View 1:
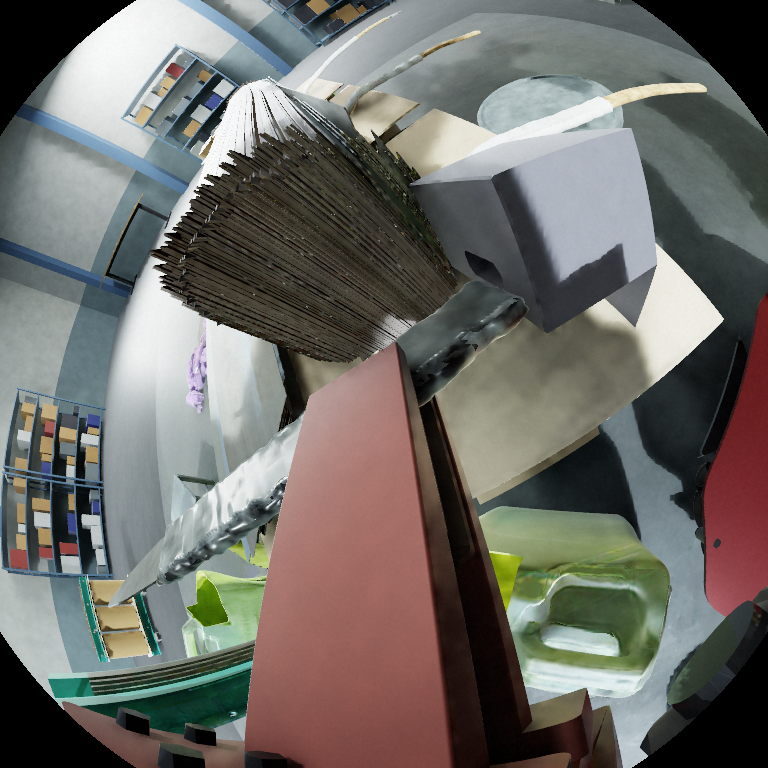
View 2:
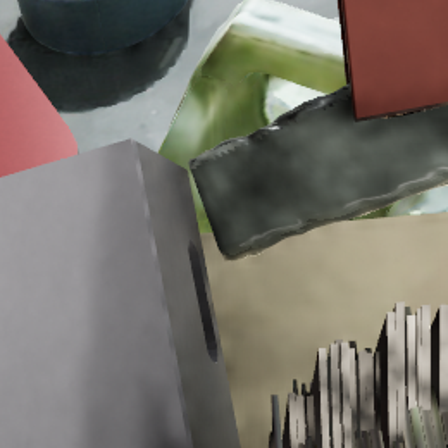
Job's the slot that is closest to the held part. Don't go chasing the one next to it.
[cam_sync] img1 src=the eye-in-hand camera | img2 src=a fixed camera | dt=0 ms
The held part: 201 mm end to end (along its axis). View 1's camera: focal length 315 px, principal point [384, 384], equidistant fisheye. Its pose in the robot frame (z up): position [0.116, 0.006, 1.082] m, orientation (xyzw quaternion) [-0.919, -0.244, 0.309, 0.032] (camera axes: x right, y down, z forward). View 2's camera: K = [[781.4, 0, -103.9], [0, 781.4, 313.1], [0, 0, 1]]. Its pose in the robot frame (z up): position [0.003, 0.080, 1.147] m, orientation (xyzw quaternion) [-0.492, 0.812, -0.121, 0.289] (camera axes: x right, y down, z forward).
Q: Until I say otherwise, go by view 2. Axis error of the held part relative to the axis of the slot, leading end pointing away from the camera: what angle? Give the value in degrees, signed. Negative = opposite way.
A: -5
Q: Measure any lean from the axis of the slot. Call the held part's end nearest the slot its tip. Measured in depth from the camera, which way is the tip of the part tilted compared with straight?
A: Toward the camera
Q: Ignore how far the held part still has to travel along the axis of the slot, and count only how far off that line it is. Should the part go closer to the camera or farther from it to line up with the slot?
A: Closer
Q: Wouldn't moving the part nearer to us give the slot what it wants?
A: Yes
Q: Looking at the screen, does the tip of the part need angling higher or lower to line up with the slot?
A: Higher
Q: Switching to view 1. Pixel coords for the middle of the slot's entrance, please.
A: [483, 269]
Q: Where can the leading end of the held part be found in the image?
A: [502, 293]
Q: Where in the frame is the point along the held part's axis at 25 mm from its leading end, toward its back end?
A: [422, 356]
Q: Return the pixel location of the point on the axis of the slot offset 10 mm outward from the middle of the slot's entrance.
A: [454, 285]
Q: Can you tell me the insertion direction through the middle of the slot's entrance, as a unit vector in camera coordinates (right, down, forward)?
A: [0.86, -0.49, -0.17]
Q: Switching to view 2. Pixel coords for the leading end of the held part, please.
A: [204, 212]
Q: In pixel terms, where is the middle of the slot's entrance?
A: [203, 301]
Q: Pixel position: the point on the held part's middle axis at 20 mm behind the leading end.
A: [315, 168]
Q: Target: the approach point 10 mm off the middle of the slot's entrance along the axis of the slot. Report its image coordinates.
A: [258, 291]
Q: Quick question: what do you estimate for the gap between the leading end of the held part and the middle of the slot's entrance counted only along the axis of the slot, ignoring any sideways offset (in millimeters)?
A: 3.2
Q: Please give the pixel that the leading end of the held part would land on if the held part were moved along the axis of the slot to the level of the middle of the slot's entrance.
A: [187, 216]
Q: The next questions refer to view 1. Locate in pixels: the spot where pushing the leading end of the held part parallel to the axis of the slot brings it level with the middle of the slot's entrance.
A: [513, 287]
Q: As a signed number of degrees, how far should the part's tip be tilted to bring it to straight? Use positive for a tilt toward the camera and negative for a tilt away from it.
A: +7°
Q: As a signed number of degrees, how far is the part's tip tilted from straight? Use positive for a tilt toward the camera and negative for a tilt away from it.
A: -7°
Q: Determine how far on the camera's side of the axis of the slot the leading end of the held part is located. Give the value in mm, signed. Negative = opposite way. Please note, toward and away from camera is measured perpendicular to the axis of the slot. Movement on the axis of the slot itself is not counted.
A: 14.8
